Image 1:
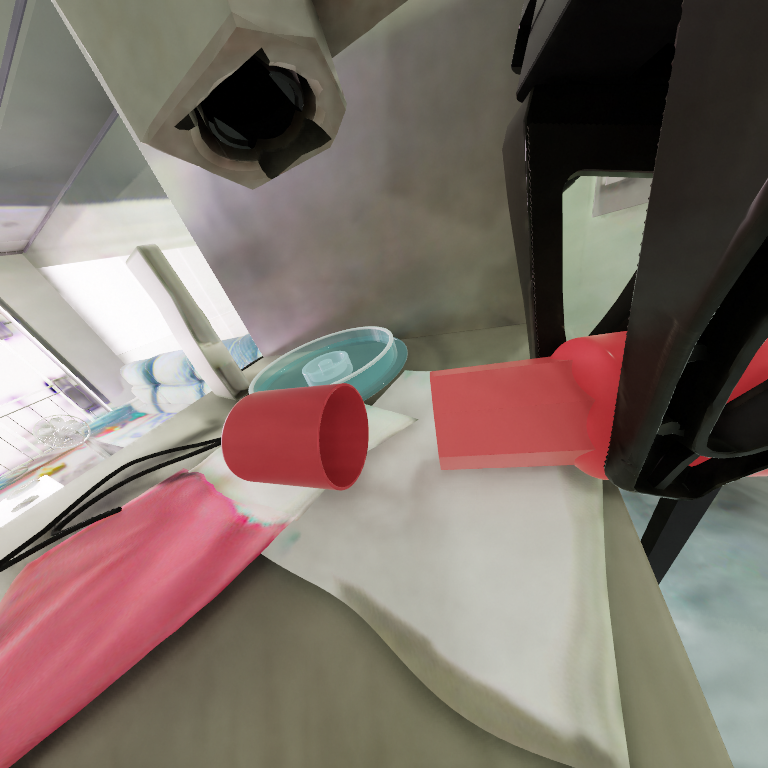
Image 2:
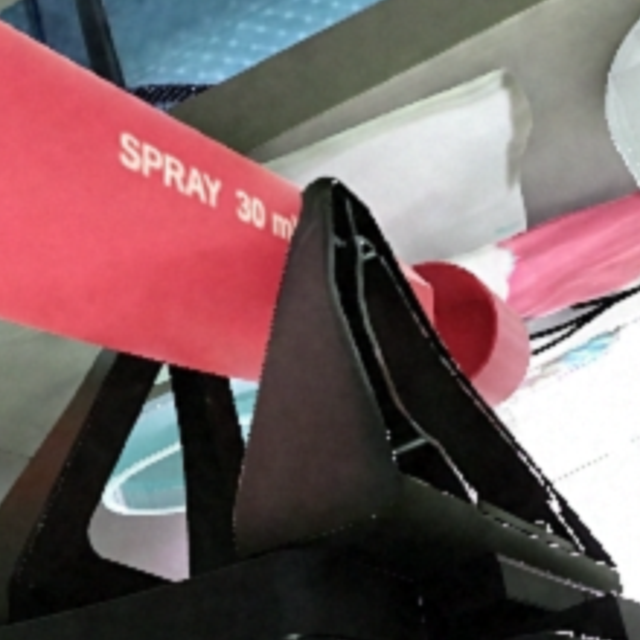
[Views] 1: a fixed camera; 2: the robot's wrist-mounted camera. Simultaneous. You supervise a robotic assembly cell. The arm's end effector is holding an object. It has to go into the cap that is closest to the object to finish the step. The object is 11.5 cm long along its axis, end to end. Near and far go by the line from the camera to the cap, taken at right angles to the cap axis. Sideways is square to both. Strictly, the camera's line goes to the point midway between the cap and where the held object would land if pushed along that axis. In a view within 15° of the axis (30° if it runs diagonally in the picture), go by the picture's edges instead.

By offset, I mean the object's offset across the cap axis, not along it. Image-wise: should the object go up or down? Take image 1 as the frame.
Down

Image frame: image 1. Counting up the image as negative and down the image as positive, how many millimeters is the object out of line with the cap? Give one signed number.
-4.4 mm

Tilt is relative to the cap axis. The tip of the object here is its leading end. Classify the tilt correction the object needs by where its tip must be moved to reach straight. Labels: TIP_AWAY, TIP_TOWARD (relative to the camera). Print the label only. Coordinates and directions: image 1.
TIP_AWAY

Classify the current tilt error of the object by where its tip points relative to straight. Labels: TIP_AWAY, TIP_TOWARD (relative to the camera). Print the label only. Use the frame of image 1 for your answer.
TIP_TOWARD

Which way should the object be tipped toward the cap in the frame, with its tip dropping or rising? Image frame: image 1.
rising

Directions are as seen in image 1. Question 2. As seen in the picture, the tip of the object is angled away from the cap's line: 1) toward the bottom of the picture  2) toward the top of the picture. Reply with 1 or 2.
1
